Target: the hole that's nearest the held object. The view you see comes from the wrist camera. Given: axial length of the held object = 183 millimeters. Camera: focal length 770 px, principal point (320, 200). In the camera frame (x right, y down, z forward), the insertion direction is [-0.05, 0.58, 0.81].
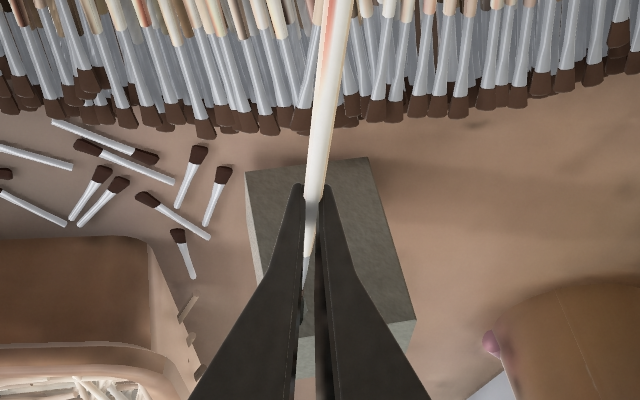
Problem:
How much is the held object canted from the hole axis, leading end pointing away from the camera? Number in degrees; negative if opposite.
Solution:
+13

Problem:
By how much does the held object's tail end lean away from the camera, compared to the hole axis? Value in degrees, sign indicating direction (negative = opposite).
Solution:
-13

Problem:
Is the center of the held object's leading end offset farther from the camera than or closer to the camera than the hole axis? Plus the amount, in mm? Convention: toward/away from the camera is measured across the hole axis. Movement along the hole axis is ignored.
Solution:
Farther, 2.5 mm

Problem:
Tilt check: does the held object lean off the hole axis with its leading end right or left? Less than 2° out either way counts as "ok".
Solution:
ok

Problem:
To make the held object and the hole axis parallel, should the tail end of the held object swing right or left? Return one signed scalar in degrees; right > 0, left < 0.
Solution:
-1

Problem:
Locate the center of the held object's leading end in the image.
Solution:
(300, 292)

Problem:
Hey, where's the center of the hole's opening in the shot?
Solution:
(297, 311)

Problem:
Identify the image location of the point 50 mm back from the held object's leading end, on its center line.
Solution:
(307, 240)

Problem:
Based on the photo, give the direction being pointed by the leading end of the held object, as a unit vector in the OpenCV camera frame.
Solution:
[-0.06, 0.39, 0.92]

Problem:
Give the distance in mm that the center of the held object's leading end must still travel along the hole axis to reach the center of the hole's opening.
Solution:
8.2 mm

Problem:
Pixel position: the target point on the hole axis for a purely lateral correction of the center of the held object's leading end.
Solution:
(298, 299)

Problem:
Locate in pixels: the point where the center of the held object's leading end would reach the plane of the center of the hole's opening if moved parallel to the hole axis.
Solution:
(299, 304)

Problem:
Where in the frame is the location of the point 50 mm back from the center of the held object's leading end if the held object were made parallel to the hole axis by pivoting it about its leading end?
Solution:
(305, 204)
